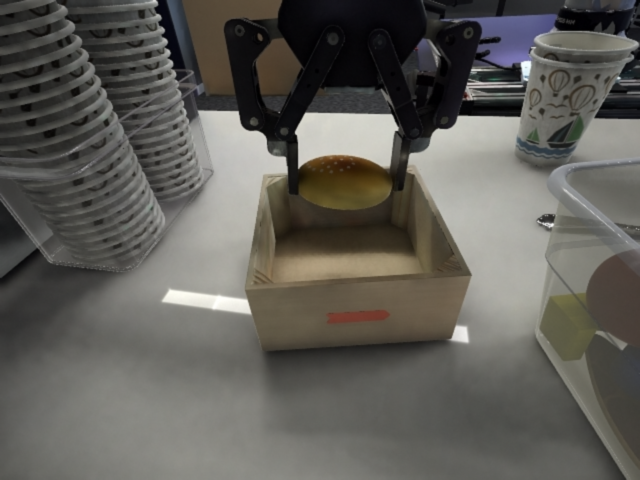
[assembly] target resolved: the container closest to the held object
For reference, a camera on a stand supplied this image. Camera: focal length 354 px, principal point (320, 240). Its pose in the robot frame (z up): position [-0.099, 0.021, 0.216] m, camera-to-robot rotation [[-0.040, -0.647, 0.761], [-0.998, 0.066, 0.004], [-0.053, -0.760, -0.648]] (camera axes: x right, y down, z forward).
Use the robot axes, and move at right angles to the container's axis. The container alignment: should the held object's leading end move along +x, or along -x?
-x
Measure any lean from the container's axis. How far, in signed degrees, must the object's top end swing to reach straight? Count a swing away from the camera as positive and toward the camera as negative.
-6°
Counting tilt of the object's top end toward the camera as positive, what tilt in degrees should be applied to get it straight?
6°
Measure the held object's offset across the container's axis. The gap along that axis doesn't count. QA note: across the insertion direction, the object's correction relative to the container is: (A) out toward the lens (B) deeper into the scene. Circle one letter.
A
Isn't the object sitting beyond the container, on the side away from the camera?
Yes
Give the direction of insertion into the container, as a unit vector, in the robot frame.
[0.00, 0.00, -1.00]
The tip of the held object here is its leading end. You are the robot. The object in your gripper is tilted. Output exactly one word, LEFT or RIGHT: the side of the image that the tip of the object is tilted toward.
LEFT
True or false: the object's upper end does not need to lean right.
true
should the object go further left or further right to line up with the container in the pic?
further right
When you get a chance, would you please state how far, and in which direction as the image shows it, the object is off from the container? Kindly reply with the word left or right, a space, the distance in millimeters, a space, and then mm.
left 2 mm
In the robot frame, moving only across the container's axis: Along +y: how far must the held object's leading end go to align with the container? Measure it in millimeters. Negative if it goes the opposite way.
-1
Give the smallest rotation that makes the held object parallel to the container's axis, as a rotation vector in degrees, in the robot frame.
[-5, -5, 0]
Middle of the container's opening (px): (346, 215)
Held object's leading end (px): (343, 187)
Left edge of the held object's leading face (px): (296, 185)
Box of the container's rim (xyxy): [251, 166, 462, 284]
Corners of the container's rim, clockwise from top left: (267, 176), (411, 166), (462, 271), (251, 284)
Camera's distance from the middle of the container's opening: 25.6 cm
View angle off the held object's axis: 64°
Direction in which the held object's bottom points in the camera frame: [-0.03, 0.82, 0.58]
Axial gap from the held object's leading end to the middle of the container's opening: 14 mm
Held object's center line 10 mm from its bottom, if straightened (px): (342, 175)
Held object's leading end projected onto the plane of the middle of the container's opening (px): (343, 203)
